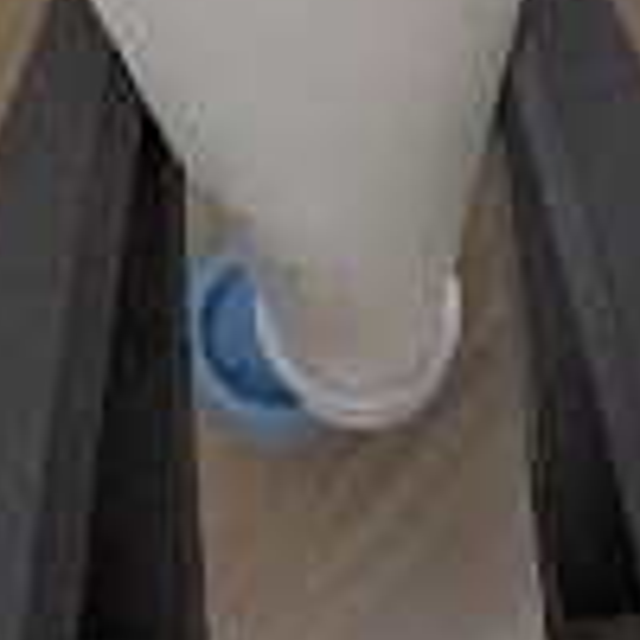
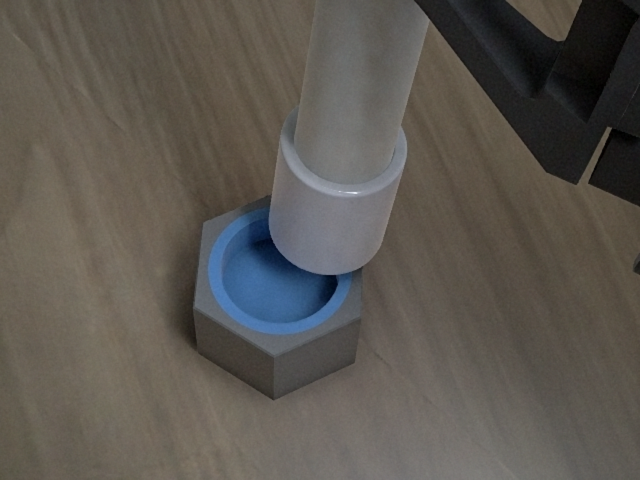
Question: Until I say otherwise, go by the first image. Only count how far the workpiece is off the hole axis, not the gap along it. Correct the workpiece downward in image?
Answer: No
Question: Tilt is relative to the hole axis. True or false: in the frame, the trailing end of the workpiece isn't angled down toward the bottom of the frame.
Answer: False
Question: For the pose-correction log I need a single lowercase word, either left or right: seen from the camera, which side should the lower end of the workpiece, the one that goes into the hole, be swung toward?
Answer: right
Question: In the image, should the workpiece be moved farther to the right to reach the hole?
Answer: No
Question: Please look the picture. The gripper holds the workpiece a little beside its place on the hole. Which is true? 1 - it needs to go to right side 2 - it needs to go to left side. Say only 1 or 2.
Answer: 2
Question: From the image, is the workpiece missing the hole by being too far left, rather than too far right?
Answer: No
